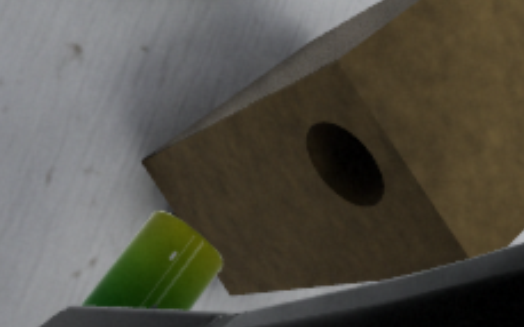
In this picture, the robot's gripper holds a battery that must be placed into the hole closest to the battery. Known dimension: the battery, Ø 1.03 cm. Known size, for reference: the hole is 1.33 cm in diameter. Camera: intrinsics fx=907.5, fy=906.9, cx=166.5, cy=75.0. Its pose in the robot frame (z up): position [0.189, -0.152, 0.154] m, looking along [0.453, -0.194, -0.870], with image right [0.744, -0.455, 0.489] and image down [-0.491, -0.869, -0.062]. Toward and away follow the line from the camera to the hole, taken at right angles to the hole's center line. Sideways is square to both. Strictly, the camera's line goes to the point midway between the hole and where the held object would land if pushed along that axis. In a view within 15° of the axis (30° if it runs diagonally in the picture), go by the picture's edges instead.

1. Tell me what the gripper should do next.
Swing the battery's rear end 14° up in the image and 12° towards the camera, pivoting on its leading end. Shift the battery 4.9 mm down in the image and 3.9 mm away from the camera. Then guide it straight in.
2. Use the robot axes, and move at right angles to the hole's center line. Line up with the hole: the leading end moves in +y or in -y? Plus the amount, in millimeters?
-y, 6.1 mm
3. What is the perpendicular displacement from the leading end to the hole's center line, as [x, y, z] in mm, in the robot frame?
[0.0, -6.1, -1.5]
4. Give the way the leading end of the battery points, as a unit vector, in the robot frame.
[0.95, 0.30, 0.08]
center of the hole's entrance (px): (343, 164)
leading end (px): (191, 235)
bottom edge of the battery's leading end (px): (225, 262)
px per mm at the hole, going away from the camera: 4.0
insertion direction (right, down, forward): [0.74, -0.49, 0.45]
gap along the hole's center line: 25.1 mm
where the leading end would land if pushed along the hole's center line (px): (332, 125)
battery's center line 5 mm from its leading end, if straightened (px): (159, 259)
